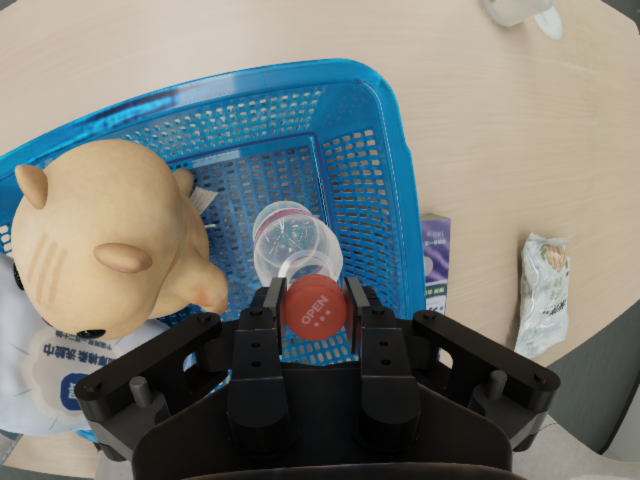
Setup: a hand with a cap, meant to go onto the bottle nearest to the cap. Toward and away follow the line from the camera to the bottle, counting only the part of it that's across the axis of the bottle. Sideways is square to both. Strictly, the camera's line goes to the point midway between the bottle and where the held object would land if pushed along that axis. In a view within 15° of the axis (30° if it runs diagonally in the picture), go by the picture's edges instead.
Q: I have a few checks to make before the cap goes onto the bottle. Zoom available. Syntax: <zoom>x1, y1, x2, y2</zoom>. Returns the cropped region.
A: <zoom>250, 230, 370, 350</zoom>
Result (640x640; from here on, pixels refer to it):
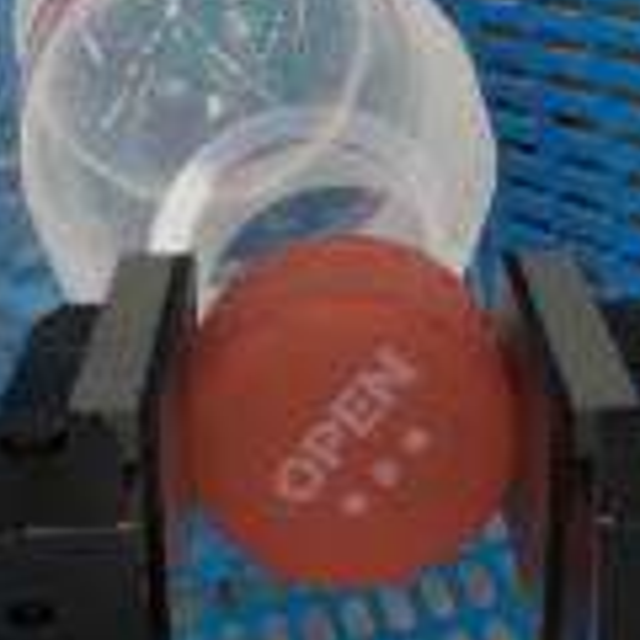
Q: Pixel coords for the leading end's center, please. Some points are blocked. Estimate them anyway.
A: (346, 384)
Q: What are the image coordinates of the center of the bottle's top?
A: (309, 263)
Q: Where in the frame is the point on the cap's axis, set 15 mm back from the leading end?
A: (350, 453)
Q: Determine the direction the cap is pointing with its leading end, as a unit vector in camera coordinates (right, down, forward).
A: [-0.03, -0.20, 0.98]
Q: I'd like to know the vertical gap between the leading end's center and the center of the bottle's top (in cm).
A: 1.82 cm
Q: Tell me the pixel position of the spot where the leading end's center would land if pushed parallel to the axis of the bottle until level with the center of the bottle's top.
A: (313, 314)
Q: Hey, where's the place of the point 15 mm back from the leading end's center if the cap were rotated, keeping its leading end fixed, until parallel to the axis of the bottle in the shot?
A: (379, 454)
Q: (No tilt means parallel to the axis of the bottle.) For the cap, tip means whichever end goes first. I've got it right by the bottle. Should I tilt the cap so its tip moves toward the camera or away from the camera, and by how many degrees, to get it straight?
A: Tip toward the camera, 5°
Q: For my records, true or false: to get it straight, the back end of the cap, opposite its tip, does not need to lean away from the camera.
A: False
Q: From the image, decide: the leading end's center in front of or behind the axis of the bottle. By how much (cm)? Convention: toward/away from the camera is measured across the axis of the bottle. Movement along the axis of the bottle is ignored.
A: Behind, 0.52 cm
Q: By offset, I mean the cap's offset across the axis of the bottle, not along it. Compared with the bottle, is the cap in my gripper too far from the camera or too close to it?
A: It's too far from the camera.
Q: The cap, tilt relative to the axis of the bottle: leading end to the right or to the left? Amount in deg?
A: Right, 8 deg
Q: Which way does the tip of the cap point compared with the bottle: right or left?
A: Right
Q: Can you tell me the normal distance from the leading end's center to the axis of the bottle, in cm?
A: 0.55 cm
